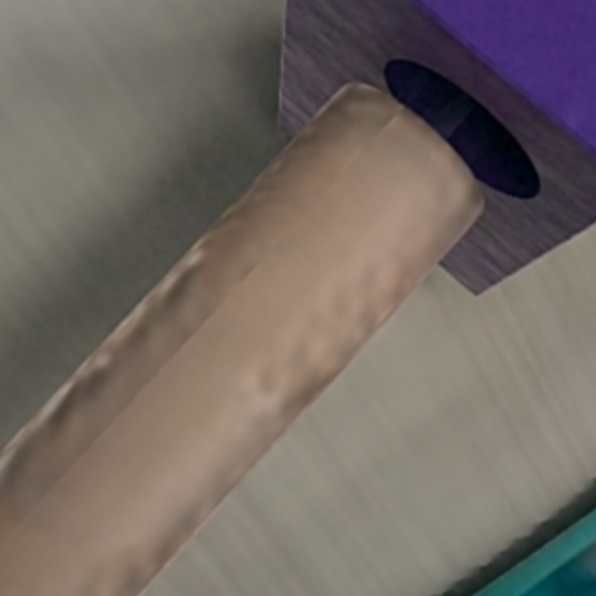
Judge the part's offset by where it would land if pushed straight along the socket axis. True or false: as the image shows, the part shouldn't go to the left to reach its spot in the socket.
True

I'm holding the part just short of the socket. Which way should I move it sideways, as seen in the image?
Right.

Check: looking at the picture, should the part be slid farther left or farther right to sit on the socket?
Farther right

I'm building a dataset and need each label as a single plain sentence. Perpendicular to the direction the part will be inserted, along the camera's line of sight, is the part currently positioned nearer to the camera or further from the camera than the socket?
It is positioned further from the camera.

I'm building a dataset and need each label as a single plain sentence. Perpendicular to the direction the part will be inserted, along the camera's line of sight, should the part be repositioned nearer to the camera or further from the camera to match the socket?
It should be repositioned nearer to the camera.

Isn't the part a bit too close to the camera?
No
